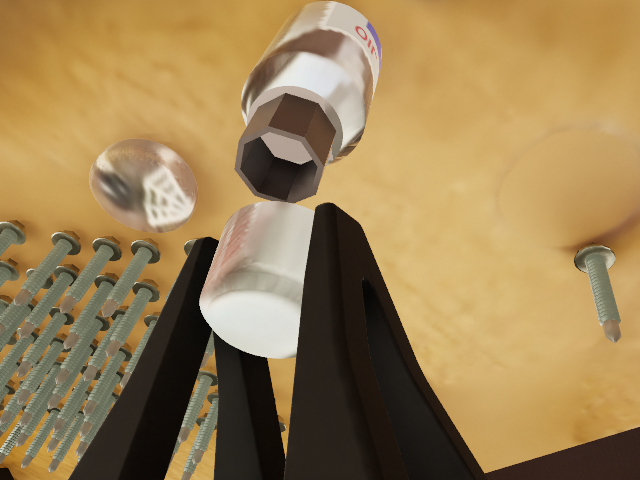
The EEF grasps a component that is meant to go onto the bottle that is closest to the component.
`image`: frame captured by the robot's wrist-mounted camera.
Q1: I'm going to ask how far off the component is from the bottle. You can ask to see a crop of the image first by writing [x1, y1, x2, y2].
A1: [170, 90, 490, 410]
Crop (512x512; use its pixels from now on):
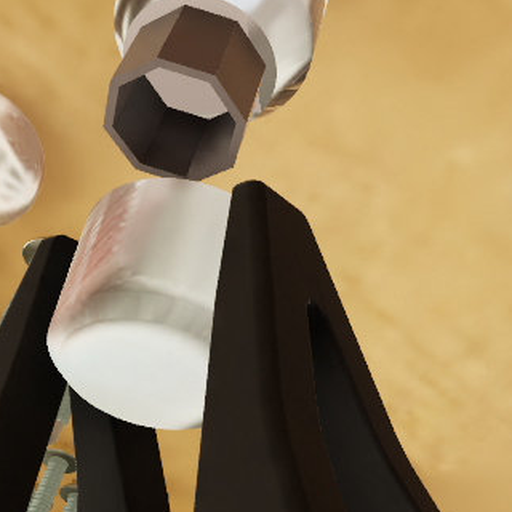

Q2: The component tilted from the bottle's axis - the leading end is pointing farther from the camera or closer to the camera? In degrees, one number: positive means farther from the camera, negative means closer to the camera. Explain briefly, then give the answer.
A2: If it were straight, the component would be seen about 44° from end-on
It's seen about 49° from end-on
Its tail end leans 49 - 44 = 5° farther from the camera, so its leading end points closer to the camera
Final answer: -5

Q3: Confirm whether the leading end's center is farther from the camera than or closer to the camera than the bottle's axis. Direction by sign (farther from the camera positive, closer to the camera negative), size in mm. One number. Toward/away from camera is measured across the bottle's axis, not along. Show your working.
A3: Leading end at (185, 251), bottle at (173, 124)
Gap along the axis ≈ 19.6 mm
Pushed straight on, it lands at (216, 165)
Its miss has a component of 21.2 px farther from the camera
Scale that way ≈ 5.42 px/mm
Offset = 21.2 / 5.42 = 3.9 mm
Final answer: +3.9

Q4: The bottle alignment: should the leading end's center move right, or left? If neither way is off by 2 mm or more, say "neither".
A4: left

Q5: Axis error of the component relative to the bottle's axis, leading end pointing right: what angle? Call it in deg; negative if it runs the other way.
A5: -3

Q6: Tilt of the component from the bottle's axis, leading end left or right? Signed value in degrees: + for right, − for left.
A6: -3

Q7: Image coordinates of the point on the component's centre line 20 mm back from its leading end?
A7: (150, 374)

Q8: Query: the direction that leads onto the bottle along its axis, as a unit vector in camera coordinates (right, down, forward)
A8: [0.19, -0.64, 0.74]

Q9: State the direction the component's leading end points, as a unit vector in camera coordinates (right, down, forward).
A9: [0.16, -0.72, 0.68]

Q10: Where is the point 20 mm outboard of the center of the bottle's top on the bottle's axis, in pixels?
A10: (134, 210)

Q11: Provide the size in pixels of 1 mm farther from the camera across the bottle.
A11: 5.5

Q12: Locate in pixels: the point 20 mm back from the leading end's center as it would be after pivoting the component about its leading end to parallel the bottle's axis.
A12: (144, 364)
